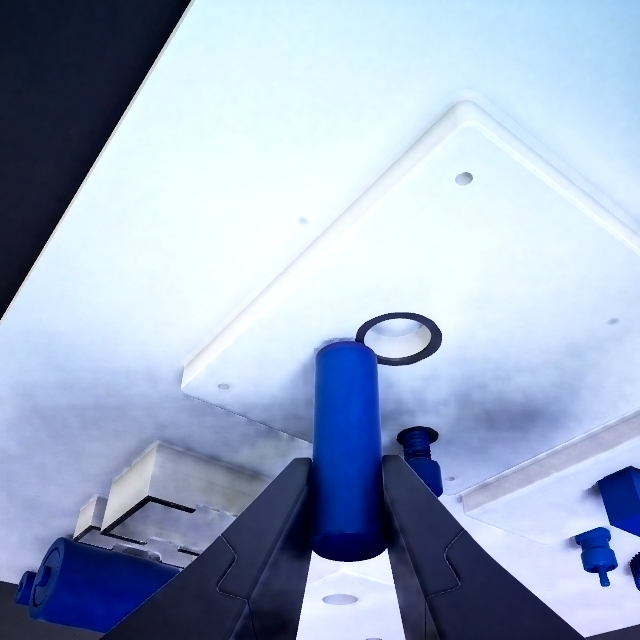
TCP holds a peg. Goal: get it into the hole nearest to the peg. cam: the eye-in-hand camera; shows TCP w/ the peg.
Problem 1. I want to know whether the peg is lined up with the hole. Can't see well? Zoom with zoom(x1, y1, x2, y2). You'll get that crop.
zoom(170, 250, 480, 560)
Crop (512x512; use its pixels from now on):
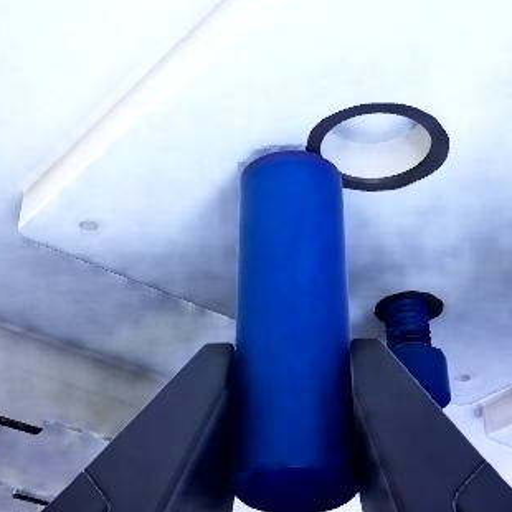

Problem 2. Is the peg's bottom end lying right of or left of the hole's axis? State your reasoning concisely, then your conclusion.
Leading end at (290, 180), hole at (375, 149)
Gap along the axis ≈ 2.5 mm
Pushed straight in, it lands at (290, 168)
Its miss has a component of 86.4 px left
Scale that way ≈ 6.46 px/mm
Offset = 86.4 / 6.46 = 13.4 mm
So: left

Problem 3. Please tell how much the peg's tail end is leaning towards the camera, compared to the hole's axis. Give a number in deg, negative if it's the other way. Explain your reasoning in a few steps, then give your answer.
If it were straight, the peg would be seen about 53° from end-on
It's seen about 52° from end-on
Its tail end leans 53 - 52 = 1° towards the camera, so its leading end points away from the camera
So: 1

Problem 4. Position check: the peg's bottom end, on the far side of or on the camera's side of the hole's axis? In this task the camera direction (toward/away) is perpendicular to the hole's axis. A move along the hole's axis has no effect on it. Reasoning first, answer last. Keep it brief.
Leading end at (290, 180), hole at (375, 149)
Gap along the axis ≈ 2.5 mm
Pushed straight in, it lands at (290, 168)
Its miss has a component of 14.5 px away from the camera
Scale that way ≈ 3.96 px/mm
Offset = 14.5 / 3.96 = 3.7 mm
So: far side

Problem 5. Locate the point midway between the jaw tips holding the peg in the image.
(304, 358)

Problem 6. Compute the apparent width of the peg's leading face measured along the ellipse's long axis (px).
103 px

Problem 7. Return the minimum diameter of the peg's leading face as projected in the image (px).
63 px

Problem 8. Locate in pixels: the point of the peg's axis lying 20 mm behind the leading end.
(293, 290)

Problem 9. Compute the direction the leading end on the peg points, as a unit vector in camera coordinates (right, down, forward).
[0.01, -0.75, 0.66]
